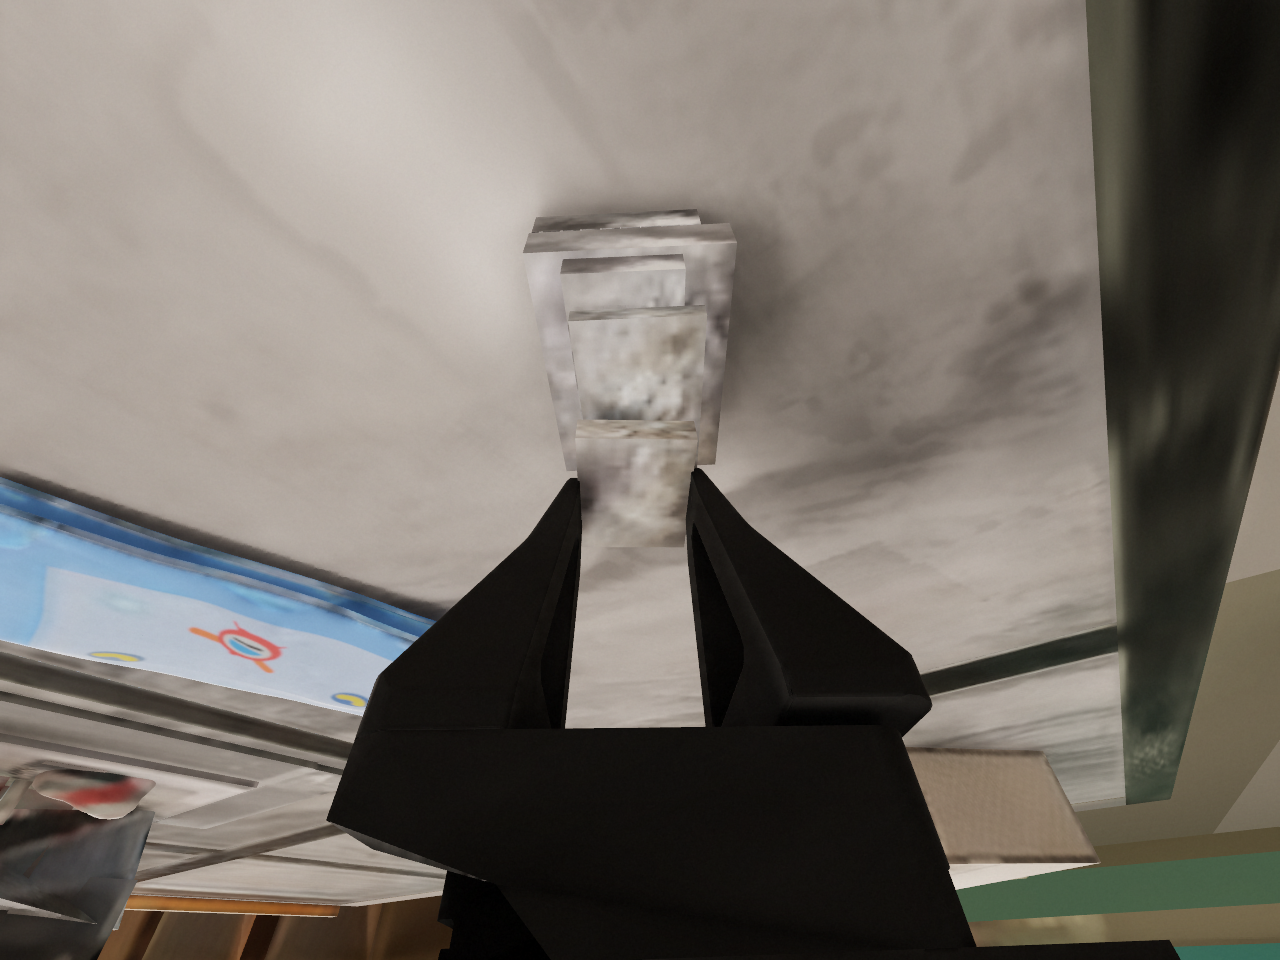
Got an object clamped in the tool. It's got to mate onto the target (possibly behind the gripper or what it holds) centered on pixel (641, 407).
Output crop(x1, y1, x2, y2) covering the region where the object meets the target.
crop(470, 240, 820, 590)
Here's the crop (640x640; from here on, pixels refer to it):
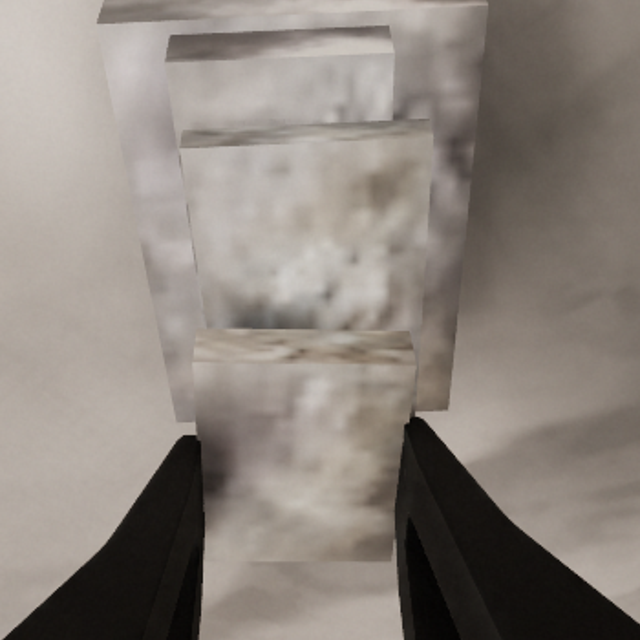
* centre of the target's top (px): (313, 305)
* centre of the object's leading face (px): (300, 435)
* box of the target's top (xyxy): [177, 135, 435, 434]
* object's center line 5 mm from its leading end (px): (300, 456)
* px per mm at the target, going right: 6.8

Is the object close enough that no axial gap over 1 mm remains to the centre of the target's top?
no
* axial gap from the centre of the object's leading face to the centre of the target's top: 10 mm
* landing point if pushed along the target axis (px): (298, 392)

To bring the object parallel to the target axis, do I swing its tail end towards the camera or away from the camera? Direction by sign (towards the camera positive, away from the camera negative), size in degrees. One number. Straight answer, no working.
-7

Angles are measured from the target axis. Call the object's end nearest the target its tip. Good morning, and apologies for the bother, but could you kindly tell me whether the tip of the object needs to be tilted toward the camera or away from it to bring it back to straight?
Toward

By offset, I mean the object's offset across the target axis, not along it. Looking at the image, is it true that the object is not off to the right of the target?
Yes

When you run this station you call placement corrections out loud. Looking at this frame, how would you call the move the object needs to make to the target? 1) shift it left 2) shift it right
2

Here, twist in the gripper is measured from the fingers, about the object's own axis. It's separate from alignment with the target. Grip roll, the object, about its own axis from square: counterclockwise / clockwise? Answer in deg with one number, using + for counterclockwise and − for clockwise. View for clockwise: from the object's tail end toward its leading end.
0

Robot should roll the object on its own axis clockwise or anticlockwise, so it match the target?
anticlockwise

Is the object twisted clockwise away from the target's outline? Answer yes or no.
Yes

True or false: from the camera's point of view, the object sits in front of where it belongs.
False

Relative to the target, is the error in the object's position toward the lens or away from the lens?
Away from the lens
